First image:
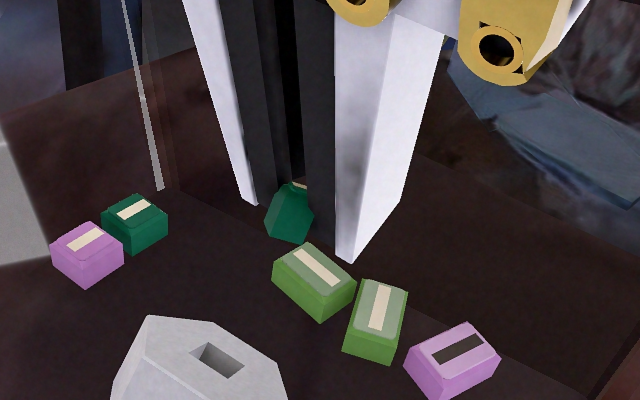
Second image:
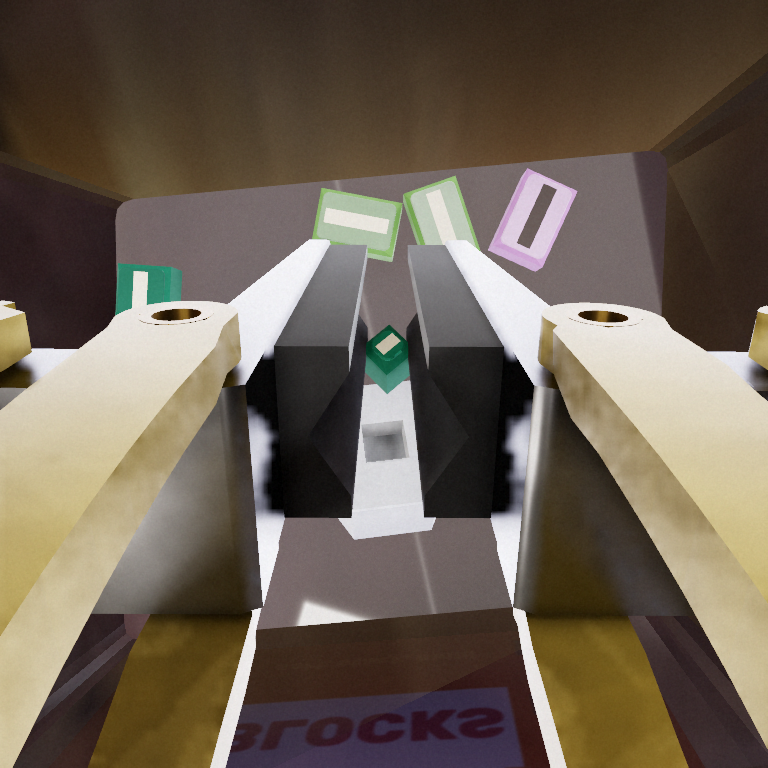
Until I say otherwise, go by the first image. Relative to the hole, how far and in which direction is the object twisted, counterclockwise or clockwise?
It's twisted 34.6° counterclockwise.

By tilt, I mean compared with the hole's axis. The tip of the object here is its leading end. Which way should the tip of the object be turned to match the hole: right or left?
Left

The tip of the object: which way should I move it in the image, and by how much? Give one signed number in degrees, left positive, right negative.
4.8°

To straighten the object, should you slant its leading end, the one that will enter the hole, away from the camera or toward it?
toward

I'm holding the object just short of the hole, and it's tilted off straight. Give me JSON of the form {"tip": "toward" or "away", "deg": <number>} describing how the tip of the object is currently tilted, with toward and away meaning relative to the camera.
{"tip": "away", "deg": 8.7}

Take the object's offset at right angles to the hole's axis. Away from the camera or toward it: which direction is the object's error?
Toward the camera.
